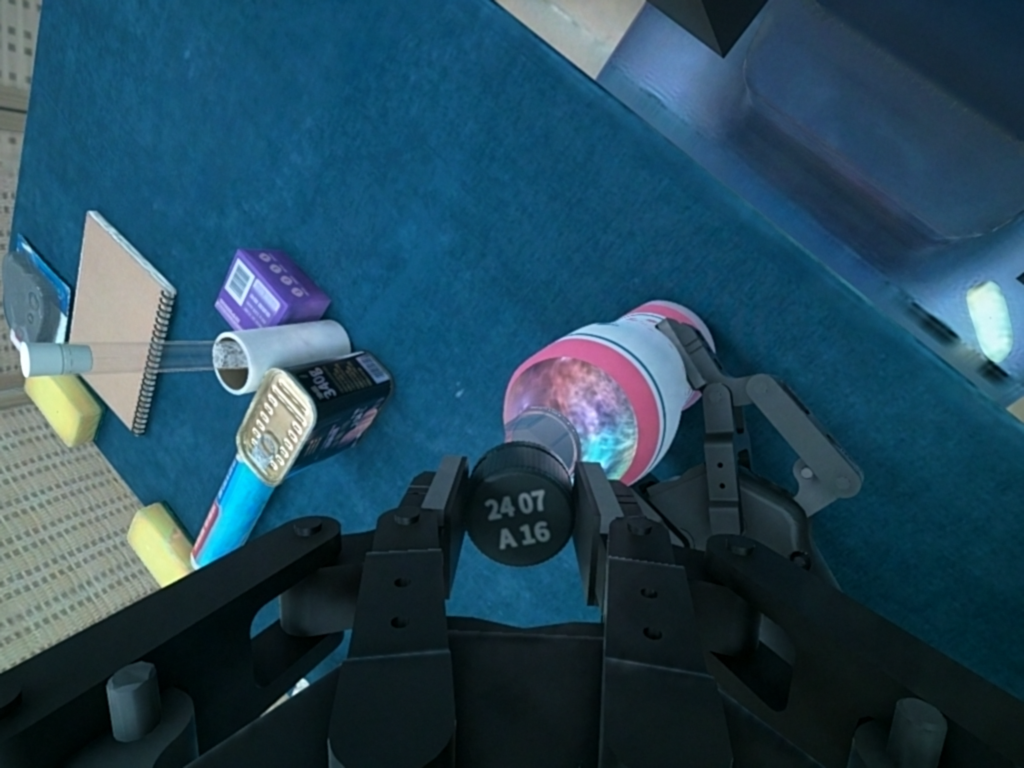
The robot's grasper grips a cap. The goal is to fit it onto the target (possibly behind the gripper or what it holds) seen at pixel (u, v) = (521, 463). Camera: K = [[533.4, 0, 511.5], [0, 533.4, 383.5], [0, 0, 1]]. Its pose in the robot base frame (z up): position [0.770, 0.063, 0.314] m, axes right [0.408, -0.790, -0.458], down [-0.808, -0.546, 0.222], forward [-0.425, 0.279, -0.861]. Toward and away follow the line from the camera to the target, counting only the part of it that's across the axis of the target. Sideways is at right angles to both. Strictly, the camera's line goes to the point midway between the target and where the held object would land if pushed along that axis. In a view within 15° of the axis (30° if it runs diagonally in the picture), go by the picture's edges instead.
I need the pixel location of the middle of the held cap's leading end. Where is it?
[520, 489]
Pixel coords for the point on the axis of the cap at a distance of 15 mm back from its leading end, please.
[519, 513]
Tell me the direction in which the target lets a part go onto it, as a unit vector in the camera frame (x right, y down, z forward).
[0.46, -0.22, 0.86]
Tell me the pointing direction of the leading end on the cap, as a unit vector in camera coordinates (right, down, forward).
[0.02, -0.25, 0.97]
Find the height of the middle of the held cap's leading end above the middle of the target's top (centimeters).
0.7 cm
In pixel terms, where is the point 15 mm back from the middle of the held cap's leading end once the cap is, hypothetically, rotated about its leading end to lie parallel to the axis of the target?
[495, 510]
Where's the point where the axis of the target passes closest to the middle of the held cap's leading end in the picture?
[510, 471]
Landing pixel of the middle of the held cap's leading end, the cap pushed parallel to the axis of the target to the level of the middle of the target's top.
[530, 479]
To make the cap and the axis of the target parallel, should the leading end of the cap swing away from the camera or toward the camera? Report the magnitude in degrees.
Toward, 19 degrees
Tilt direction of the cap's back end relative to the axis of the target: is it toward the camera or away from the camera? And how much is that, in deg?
Toward, 19 degrees
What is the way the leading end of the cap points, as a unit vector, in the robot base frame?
[-0.20, 0.39, -0.90]
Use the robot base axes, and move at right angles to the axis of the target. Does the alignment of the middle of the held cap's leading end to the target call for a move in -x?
No
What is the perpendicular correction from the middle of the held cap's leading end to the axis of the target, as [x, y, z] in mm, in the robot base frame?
[2.9, 5.1, 0.0]
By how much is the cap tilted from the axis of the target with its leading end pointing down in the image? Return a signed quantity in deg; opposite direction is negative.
-18
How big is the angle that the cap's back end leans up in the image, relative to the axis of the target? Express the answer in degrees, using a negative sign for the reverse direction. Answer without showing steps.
-18
